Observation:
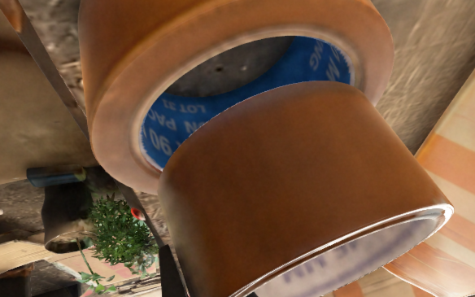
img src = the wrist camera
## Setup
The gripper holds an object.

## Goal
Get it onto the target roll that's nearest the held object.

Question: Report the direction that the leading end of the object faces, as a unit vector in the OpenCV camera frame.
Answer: [-0.36, -0.80, 0.48]
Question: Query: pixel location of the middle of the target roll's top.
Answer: (251, 125)
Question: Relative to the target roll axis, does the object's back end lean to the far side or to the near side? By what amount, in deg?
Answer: 1 degree to the near side
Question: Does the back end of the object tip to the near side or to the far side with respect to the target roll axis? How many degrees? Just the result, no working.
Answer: 1 degree to the near side
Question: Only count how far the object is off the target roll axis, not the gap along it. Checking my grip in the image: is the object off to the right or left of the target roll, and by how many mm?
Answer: Right, 1 mm
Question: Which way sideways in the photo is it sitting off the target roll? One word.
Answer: right
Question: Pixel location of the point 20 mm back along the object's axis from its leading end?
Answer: (289, 208)
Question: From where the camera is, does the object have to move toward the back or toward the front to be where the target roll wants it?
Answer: front
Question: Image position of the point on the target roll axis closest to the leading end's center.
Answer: (257, 142)
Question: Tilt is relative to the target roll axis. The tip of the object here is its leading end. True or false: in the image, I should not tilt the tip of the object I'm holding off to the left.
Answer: True
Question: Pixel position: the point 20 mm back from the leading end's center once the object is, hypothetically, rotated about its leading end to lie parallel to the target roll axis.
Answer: (286, 210)
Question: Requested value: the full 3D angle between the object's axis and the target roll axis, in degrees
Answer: 4
